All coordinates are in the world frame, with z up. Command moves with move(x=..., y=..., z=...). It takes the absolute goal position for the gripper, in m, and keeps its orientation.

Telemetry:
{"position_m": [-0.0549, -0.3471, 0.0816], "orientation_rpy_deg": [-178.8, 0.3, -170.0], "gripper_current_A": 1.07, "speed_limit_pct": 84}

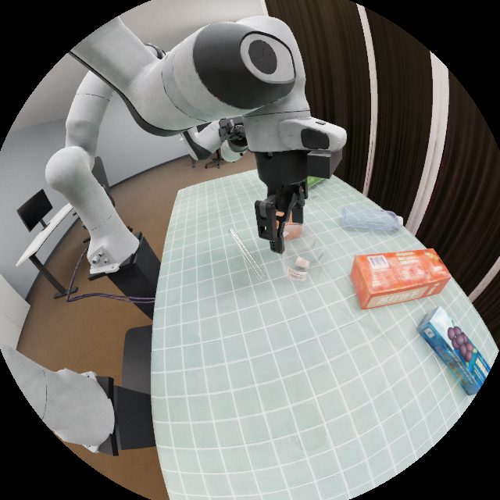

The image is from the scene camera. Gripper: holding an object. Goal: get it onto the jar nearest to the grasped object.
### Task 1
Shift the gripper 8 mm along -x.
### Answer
move(x=-0.0629, y=-0.3471, z=0.0816)
